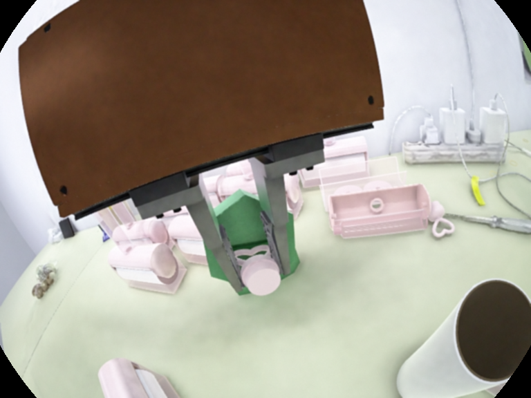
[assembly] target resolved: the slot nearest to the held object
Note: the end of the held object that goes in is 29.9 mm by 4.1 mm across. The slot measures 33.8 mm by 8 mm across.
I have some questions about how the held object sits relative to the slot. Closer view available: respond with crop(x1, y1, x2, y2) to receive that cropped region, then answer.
crop(200, 210, 310, 320)
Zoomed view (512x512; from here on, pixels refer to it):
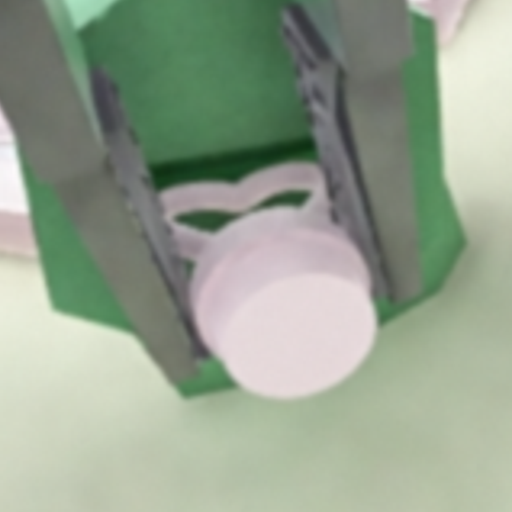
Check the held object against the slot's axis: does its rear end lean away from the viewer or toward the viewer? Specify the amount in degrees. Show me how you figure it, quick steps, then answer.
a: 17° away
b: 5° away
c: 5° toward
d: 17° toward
If it were straight, the held object would be seen about 26° from end-on
It's seen about 31° from end-on
Its rear end leans 31 - 26 = 5° away from the viewer, so its leading end points toward the viewer
Answer: b
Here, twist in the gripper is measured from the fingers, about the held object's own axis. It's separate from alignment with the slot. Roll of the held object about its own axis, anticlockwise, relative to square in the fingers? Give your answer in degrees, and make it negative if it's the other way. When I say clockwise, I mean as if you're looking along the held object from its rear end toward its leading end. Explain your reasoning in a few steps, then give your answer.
Across its leading end, its midline runs from (153, 197) to (308, 165)
Square in the fingers, that would run from (156, 207) to (306, 155)
So it's rolled about 9° clockwise
Answer: -9
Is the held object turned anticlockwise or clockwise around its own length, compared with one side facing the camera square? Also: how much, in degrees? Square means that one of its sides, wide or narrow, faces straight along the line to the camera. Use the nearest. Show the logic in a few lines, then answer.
Across its leading end, its midline runs from (153, 197) to (308, 165)
Square to the camera, that would run from (158, 211) to (304, 150)
So it's rolled about 12° clockwise
Answer: 12° clockwise
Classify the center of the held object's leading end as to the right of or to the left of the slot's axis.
Left
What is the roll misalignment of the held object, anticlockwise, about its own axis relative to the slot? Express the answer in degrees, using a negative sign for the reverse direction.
1
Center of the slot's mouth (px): (241, 173)
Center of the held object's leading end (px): (231, 181)
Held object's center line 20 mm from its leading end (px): (262, 252)
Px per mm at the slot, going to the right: 6.6
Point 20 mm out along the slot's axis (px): (267, 231)
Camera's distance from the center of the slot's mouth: 14.8 cm
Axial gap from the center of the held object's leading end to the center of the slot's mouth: 0.6 mm
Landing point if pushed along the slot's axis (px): (231, 180)
